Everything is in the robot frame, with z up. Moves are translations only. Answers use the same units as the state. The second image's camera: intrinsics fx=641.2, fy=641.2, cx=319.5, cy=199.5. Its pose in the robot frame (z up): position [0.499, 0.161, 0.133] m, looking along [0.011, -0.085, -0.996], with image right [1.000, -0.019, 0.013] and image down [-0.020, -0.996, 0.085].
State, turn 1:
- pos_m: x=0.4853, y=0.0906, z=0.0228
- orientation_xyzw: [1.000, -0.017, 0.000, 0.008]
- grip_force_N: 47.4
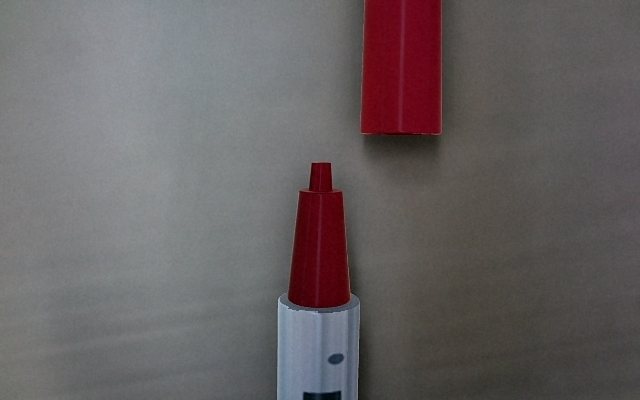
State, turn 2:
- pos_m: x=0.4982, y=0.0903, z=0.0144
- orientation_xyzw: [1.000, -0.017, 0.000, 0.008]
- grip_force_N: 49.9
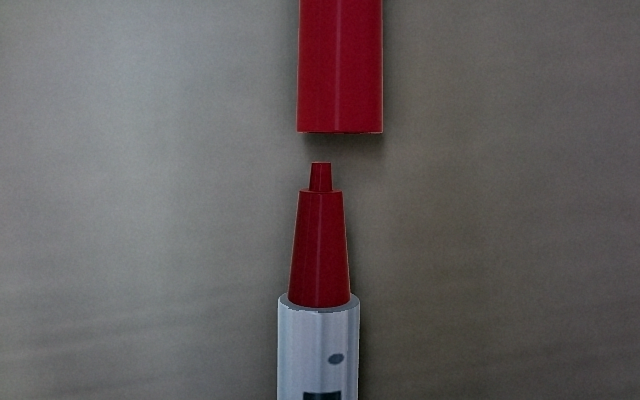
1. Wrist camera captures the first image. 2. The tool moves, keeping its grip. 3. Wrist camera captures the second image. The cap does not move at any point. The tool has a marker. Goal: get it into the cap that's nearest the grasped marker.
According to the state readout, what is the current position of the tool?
x=0.4982, y=0.0903, z=0.0144
